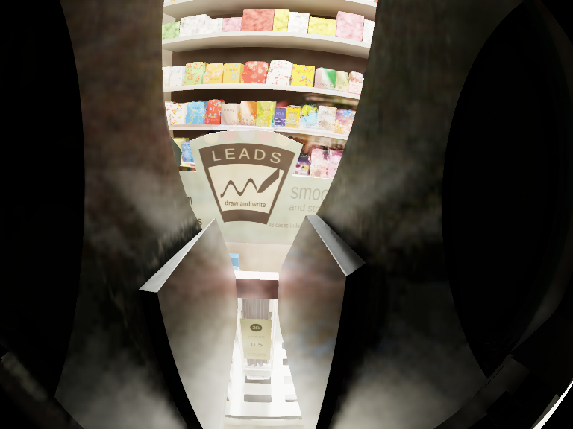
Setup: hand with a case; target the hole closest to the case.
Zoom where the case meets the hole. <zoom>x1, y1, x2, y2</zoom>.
<zoom>210, 300, 320, 410</zoom>
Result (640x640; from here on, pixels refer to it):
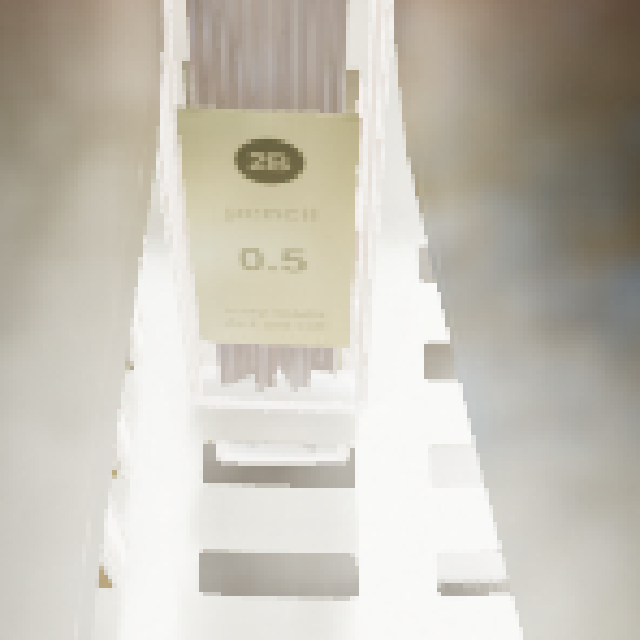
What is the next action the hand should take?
Tilt the case's rear end 7° to the near side, pivoting on its bottom. Move the case 2 mm to the near side. Then slide it straight in.
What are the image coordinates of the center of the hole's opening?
(278, 464)
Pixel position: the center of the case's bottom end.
(278, 391)
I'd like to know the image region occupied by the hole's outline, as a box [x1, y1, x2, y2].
[200, 440, 356, 488]
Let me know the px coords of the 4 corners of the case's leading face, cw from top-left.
(193, 365), (366, 371), (366, 415), (189, 409)
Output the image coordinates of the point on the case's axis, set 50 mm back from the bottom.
(269, 86)
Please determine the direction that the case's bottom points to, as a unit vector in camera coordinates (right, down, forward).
[-0.07, 0.92, 0.39]
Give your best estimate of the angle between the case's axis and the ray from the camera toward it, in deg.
29°
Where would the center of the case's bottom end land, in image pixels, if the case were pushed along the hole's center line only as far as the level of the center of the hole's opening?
(280, 451)
